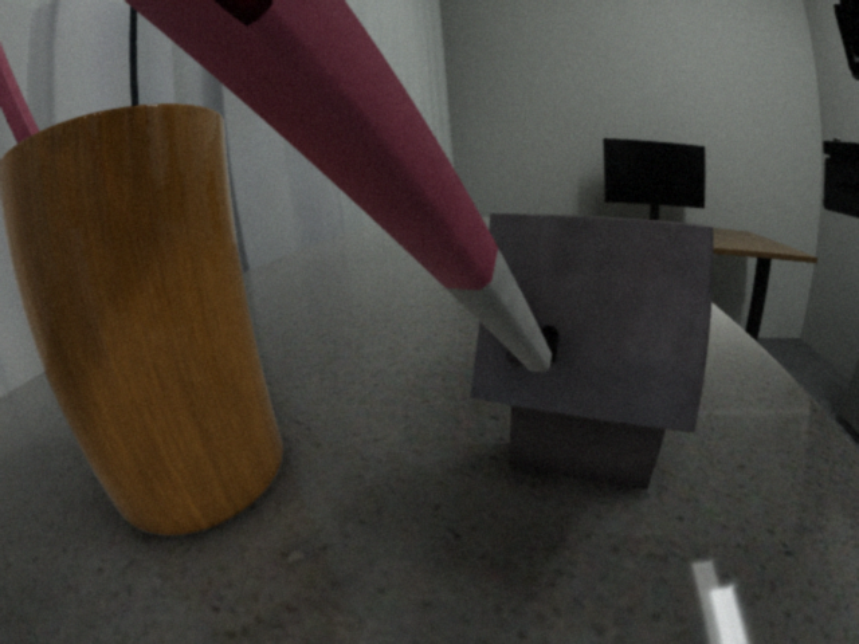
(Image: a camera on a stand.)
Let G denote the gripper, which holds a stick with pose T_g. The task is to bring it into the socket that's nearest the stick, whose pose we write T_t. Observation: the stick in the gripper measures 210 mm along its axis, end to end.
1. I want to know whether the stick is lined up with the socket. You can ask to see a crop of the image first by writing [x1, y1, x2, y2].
[460, 260, 610, 410]
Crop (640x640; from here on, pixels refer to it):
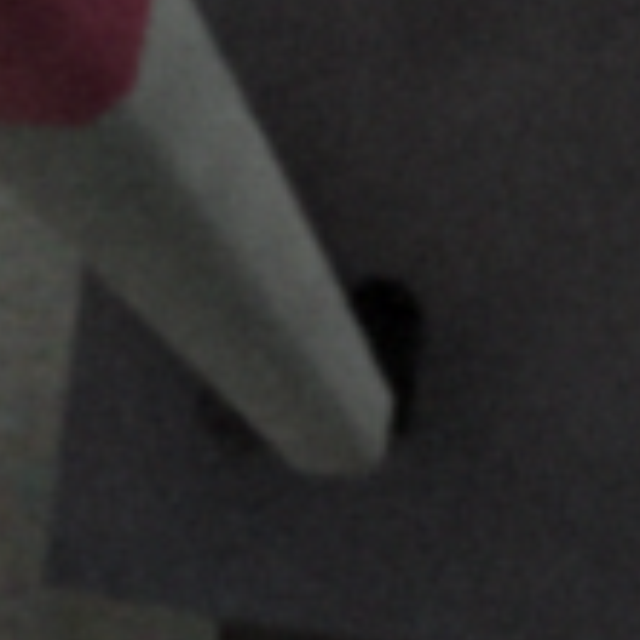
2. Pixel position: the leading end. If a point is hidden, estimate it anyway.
x=340, y=427
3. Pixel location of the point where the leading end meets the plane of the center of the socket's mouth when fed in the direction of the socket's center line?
x=382, y=417
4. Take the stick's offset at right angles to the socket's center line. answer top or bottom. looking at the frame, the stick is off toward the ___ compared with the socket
bottom
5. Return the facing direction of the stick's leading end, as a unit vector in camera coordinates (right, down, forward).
[0.42, 0.32, 0.85]
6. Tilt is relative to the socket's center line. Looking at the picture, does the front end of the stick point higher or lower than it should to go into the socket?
lower
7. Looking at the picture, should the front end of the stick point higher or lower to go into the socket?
higher
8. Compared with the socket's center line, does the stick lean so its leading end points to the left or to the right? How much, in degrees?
Left, 1°
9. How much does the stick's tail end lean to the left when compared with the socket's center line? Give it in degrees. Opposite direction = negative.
-1
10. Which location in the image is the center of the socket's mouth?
x=308, y=363
